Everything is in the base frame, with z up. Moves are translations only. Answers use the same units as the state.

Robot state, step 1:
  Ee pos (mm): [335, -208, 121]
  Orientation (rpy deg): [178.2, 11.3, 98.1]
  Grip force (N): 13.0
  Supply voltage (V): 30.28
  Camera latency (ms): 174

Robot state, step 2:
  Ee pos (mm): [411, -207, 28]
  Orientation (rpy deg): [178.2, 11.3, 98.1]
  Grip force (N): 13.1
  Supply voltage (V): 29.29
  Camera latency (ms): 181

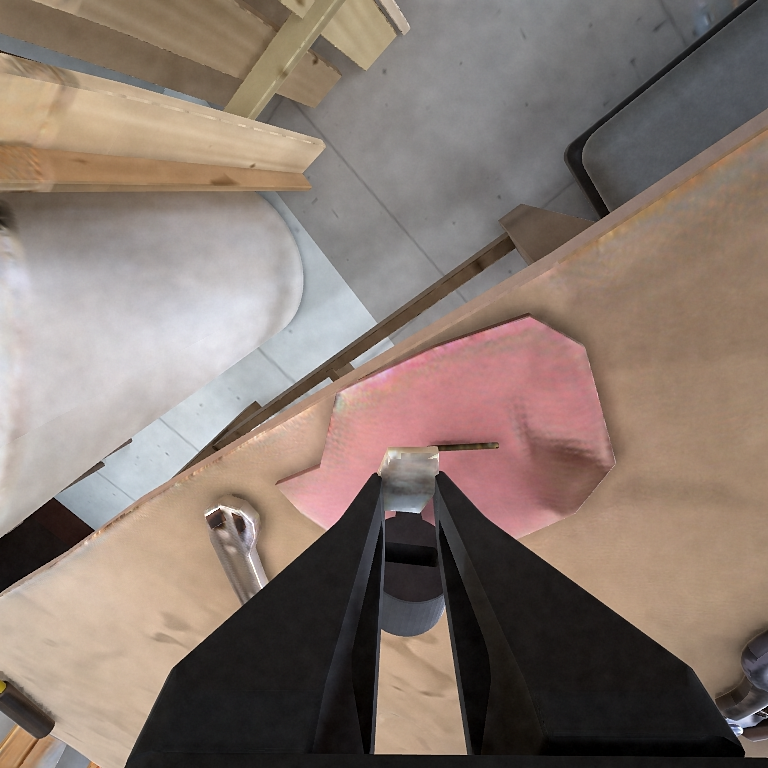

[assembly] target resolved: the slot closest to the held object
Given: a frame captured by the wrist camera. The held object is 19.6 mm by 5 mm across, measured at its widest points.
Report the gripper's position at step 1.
[335, -208, 121]
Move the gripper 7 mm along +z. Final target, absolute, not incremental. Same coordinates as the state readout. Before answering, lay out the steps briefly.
Now at [411, -207, 28]
Move by [0, 0, 7]
x: 411 + 0 = 411
y: -207 + 0 = -207
z: 28 + 7 = 35
So: [411, -207, 35]
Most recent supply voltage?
29.29 V
